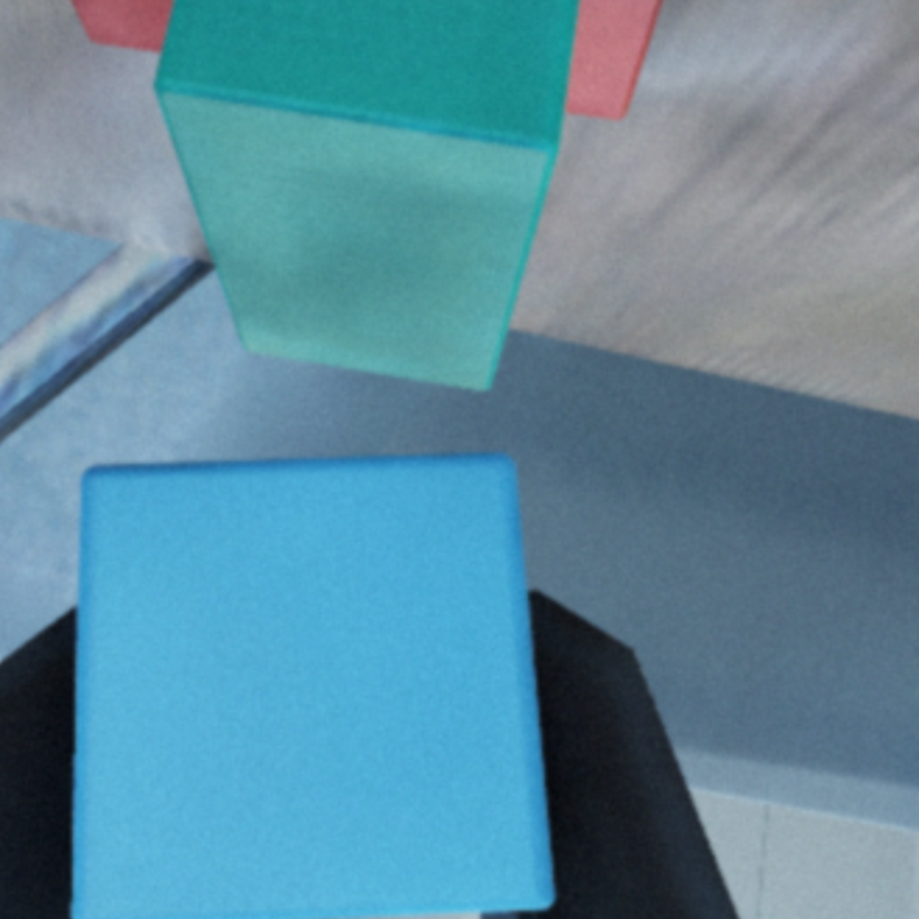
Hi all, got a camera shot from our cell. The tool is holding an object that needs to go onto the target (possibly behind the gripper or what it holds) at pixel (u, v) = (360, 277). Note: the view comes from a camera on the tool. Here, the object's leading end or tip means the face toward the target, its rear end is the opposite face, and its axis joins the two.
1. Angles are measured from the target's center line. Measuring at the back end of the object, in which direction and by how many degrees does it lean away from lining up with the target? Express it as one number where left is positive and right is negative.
-12°
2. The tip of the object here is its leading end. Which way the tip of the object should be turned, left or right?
It should be turned to the right.
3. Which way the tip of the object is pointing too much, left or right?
It points too much to the left.
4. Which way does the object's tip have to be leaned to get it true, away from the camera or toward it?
Toward
